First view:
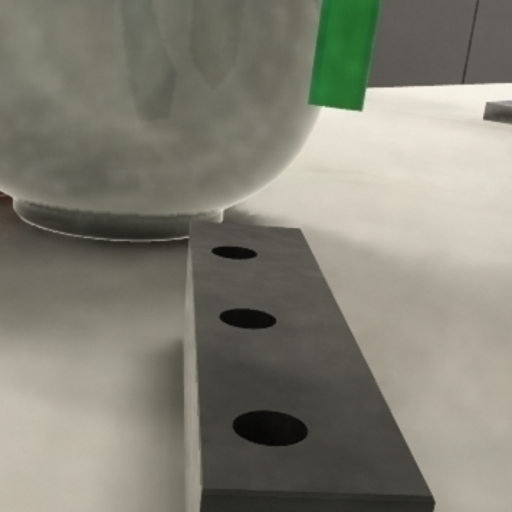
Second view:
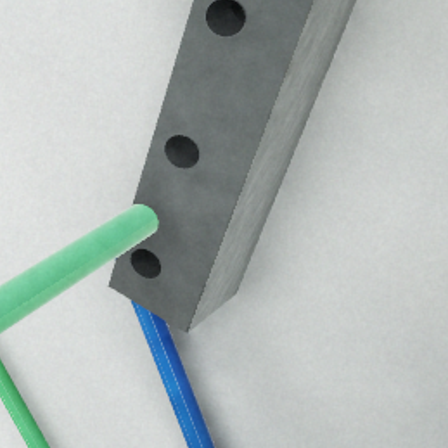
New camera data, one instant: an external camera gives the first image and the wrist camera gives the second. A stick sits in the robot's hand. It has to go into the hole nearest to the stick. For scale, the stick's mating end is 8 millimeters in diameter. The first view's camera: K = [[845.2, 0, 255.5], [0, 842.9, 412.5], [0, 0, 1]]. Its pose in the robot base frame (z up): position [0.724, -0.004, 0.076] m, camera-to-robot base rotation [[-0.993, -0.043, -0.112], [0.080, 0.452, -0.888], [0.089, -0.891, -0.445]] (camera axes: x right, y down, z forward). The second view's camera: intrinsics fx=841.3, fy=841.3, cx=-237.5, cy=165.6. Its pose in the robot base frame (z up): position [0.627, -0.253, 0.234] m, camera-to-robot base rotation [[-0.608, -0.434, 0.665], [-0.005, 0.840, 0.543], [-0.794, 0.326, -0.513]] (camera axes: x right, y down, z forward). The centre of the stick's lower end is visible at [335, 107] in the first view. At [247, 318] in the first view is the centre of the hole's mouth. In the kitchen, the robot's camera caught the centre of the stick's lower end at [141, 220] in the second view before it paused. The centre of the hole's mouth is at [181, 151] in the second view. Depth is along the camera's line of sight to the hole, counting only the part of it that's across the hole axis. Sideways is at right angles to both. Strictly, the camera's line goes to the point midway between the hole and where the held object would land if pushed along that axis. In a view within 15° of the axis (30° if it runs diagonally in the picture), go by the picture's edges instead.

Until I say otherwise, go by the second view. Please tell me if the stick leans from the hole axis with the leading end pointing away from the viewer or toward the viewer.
away

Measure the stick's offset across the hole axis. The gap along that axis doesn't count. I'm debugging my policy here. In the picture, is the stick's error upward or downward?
Downward

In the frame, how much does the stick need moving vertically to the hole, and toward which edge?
9.1 mm, toward the top edge

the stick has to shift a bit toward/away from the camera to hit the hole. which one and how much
away, 3.9 mm

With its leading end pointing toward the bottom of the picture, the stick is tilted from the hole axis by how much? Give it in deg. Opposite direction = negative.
0.4
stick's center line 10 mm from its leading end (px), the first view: [346, 33]
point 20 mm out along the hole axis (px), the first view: [258, 196]
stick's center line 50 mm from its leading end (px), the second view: [19, 296]
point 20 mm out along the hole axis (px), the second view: [139, 176]
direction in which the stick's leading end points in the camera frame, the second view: [0.76, -0.28, 0.58]
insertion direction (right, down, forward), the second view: [0.79, -0.33, 0.51]
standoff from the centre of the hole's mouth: 33.9 mm
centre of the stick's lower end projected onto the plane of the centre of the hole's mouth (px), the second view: [214, 173]
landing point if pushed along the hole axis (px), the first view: [307, 325]

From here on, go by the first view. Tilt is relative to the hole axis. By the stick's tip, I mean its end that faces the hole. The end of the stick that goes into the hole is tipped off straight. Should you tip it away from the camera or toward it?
away

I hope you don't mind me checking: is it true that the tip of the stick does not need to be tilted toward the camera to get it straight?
Yes
